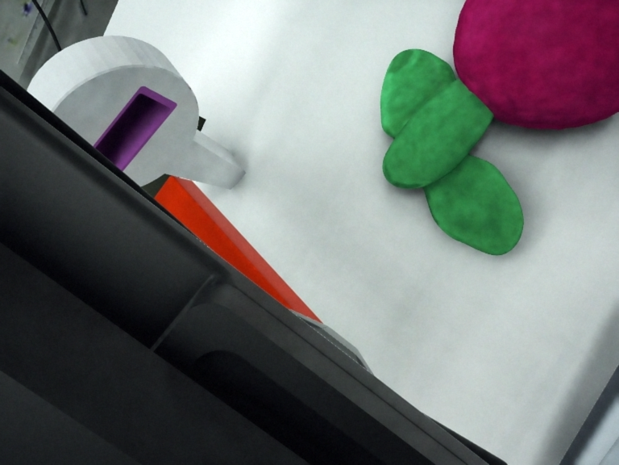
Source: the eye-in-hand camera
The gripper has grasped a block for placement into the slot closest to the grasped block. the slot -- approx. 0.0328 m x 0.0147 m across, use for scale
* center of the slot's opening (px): (126, 136)
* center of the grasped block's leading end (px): (155, 211)
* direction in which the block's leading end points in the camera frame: [-0.66, -0.66, 0.36]
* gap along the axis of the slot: 30.8 mm
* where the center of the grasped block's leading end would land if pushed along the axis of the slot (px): (117, 150)
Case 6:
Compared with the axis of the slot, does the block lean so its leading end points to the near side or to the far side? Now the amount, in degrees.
2° to the near side
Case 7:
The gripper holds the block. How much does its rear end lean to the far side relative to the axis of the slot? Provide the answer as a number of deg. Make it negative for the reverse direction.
2
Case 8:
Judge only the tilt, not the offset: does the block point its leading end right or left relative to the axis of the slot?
left
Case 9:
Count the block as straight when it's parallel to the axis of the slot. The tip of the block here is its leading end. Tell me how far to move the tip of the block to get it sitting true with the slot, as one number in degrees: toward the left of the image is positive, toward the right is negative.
-7°
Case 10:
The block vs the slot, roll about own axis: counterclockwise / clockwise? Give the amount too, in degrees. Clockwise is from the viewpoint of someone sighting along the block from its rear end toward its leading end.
1° counterclockwise
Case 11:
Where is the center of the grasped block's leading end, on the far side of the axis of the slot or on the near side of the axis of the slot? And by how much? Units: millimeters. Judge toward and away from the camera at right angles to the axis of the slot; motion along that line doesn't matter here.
3.7 mm to the far side
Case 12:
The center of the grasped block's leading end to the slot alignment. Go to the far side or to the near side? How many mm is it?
3.7 mm to the near side
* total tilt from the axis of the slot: 7°
